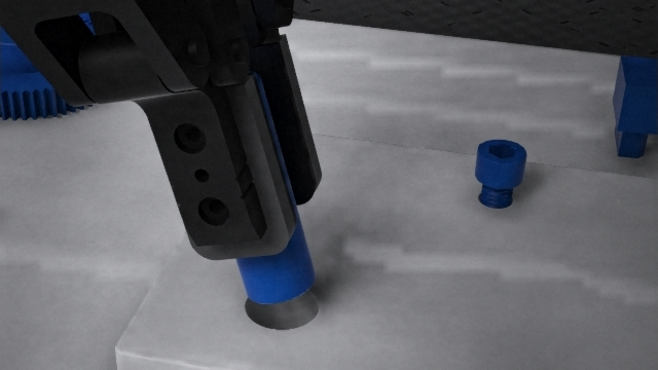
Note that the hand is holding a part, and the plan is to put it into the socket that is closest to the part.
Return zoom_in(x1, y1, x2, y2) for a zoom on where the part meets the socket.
zoom_in(200, 230, 340, 370)
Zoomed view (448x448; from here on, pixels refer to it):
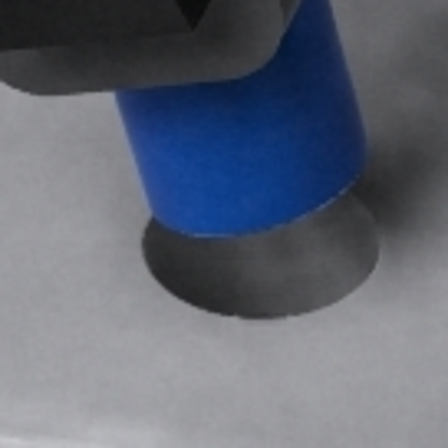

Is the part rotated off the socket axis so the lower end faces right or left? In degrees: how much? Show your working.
Lower end at (260, 177)
10 mm back along its center line: (224, 55)
If it were straight, that would be at (260, 61)
The difference has a component of 36.4 px left
At about 14.51 px/mm, that's 36.4 / 14.51 = 2.5 mm
Its top leans asin(2.5 / 10) = 14° that way, so its lower end points right
Final answer: right, 14°

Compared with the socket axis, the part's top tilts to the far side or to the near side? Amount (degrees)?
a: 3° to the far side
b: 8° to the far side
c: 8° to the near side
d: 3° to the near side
b

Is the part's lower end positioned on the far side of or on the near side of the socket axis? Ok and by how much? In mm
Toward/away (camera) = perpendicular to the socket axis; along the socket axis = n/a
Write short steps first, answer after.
Lower end at (260, 177), socket at (262, 241)
Gap along the axis ≈ 6.2 mm
Pushed straight in, it lands at (260, 246)
Its miss has a component of 5.9 px to the near side
Scale that way ≈ 8.75 px/mm
Offset = 5.9 / 8.75 = 0.7 mm
Final answer: near side, 0.7 mm
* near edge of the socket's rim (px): (262, 317)
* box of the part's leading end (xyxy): [150, 117, 371, 241]
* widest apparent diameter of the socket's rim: 235 px
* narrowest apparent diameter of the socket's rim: 146 px
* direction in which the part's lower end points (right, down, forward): [0.23, 0.88, 0.41]
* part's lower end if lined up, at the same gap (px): (262, 171)
